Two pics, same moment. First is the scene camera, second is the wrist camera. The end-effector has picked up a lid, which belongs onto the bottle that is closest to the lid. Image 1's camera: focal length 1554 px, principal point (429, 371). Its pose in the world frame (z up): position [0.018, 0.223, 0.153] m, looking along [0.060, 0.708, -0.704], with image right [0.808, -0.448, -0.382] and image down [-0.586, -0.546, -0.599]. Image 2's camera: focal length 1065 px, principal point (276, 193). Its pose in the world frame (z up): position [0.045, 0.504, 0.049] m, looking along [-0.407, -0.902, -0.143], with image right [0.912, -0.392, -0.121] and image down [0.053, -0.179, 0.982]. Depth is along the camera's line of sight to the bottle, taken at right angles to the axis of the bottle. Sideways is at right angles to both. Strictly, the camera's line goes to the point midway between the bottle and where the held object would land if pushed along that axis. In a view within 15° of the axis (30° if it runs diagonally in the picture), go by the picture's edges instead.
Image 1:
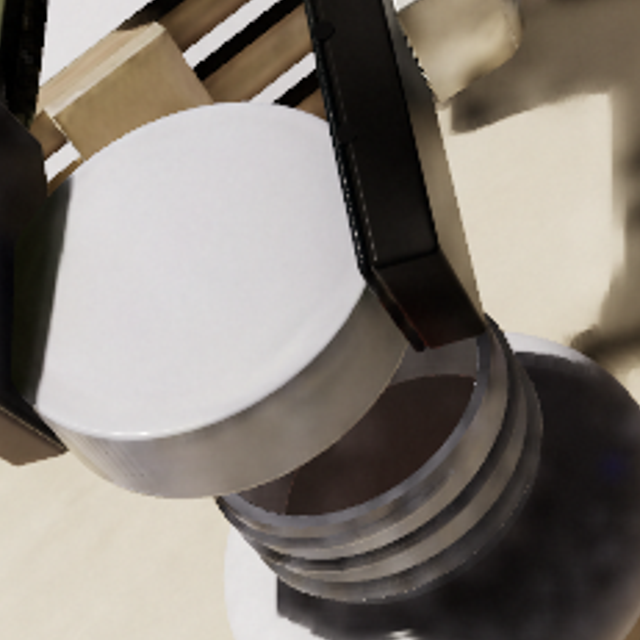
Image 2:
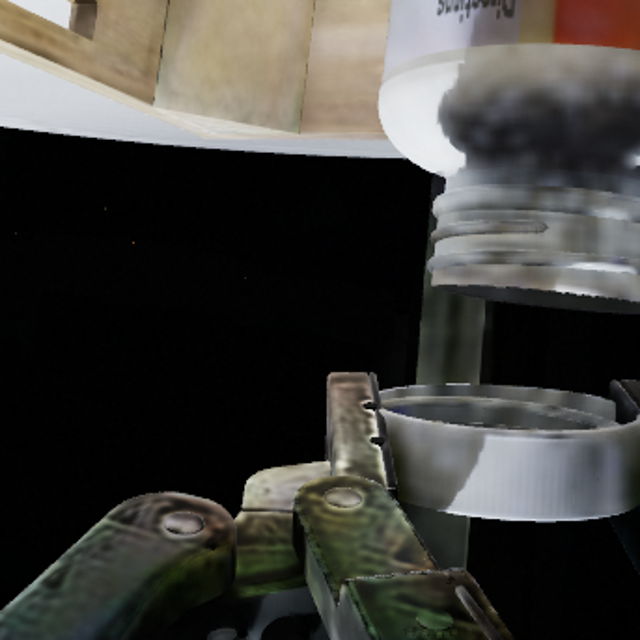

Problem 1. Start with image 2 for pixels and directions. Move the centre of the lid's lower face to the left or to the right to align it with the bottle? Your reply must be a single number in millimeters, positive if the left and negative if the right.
-5.4
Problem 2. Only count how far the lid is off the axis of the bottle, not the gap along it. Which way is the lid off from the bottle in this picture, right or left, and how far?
Left, 5.4 mm
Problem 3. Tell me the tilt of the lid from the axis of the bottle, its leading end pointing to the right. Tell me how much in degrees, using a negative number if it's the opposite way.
-3.8
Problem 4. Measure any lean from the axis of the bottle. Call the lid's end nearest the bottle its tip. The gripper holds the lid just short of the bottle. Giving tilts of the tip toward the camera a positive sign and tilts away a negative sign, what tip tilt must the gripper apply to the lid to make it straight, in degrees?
-7.9°
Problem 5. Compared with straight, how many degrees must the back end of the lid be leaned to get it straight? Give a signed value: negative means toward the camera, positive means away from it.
-7.9°
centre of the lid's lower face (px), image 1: (229, 325)
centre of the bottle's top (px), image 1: (343, 392)
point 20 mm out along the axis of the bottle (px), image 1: (257, 273)
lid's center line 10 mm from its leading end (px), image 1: (189, 266)
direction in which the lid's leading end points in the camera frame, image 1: [0.28, 0.54, 0.80]
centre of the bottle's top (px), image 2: (550, 299)
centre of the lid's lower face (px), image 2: (502, 405)
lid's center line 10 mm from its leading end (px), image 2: (501, 473)
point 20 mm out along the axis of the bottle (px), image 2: (538, 437)
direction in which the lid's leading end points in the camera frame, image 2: [0.02, -1.00, 0.03]
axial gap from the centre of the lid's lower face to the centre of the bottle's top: 16.0 mm
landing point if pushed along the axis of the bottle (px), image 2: (512, 295)
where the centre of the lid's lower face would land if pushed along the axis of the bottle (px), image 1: (299, 417)
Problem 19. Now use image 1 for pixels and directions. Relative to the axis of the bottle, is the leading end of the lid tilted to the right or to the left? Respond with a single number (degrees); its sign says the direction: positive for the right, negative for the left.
-2.2
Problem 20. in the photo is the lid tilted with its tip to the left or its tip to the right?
left
